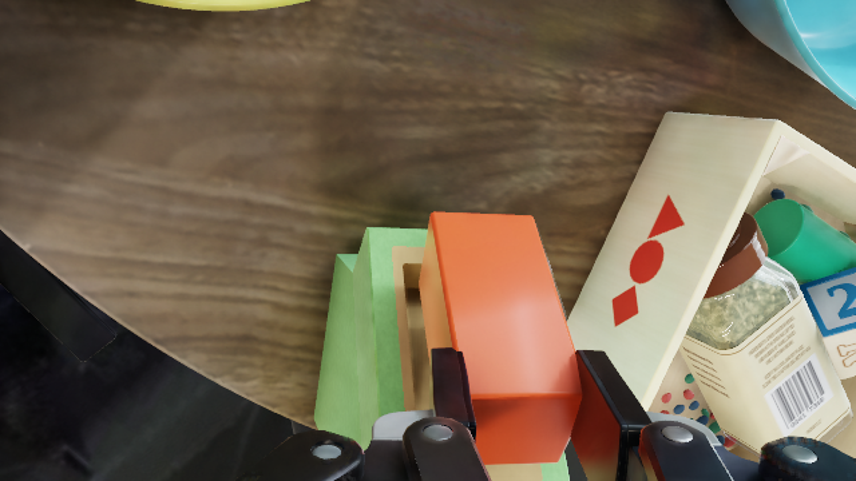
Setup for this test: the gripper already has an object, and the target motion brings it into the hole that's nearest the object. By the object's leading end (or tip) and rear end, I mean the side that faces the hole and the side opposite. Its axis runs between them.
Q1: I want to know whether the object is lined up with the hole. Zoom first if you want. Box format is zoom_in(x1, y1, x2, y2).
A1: zoom_in(260, 121, 620, 481)
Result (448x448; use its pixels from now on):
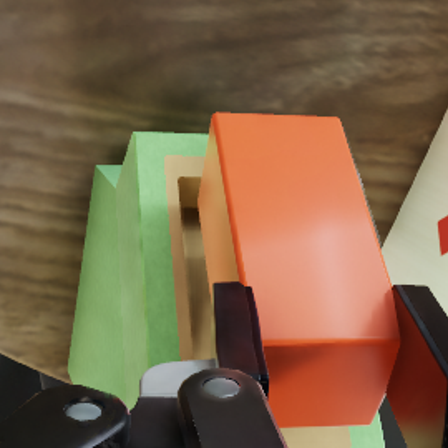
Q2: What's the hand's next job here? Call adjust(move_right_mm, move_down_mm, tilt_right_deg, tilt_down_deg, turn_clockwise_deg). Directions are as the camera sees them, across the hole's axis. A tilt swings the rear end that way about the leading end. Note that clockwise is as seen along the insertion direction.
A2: adjust(-2.5, -5.9, 4, 15, -2)
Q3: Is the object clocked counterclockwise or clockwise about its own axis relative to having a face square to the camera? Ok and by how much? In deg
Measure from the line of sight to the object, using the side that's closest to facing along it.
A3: counterclockwise, 24.1°
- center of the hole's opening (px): [252, 294]
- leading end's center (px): [276, 304]
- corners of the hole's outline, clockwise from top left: [177, 176], [296, 179], [335, 424], [199, 430]
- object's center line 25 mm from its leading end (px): [300, 228]
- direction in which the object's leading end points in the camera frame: [-0.15, 0.72, 0.68]
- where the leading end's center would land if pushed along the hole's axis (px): [263, 319]
